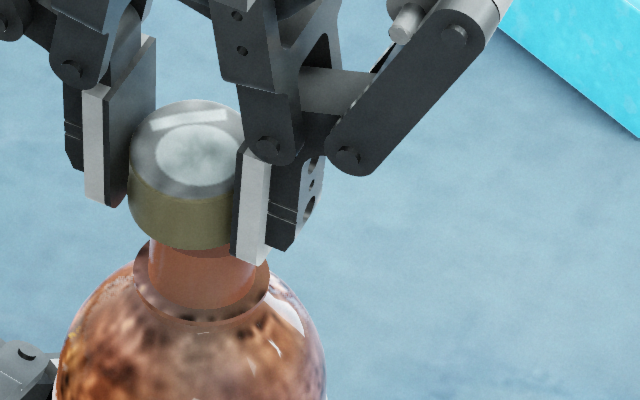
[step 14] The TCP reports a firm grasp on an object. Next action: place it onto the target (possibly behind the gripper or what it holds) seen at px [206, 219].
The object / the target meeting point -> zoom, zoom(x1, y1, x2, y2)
zoom(70, 40, 340, 310)
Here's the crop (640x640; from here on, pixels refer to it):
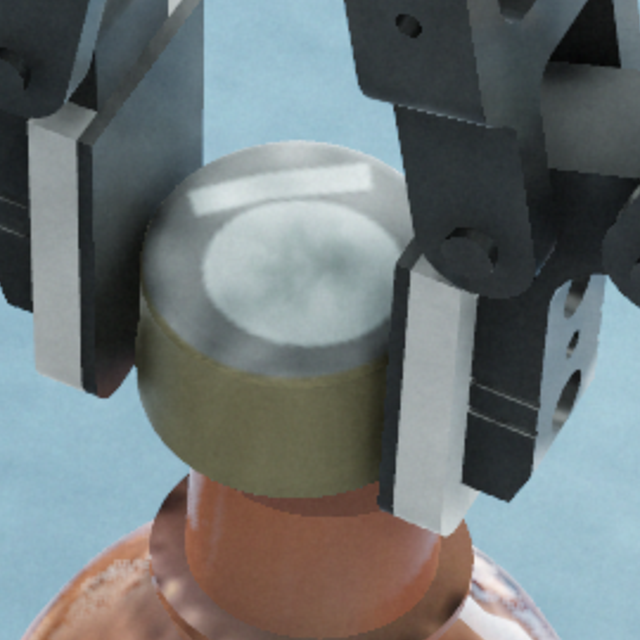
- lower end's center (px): (297, 371)
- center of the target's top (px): (322, 426)
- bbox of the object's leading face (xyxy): [136, 246, 457, 500]
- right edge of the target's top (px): (453, 436)
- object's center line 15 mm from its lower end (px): (295, 273)
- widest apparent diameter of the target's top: 259 px
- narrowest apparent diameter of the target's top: 178 px
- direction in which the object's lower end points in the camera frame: [-0.03, 0.61, 0.79]
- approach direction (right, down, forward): [-0.09, 0.72, 0.68]
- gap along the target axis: 0.59 cm
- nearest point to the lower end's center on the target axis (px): (326, 381)
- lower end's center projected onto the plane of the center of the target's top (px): (294, 415)

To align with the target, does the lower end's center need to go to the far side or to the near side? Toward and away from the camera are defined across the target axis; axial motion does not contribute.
near side

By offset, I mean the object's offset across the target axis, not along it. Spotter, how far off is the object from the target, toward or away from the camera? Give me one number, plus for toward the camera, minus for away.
-1.1 mm

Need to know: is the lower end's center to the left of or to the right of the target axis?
left

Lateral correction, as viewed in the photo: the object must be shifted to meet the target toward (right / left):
Right

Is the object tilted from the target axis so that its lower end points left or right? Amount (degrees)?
right, 3.3°

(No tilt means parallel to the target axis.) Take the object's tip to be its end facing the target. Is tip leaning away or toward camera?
away
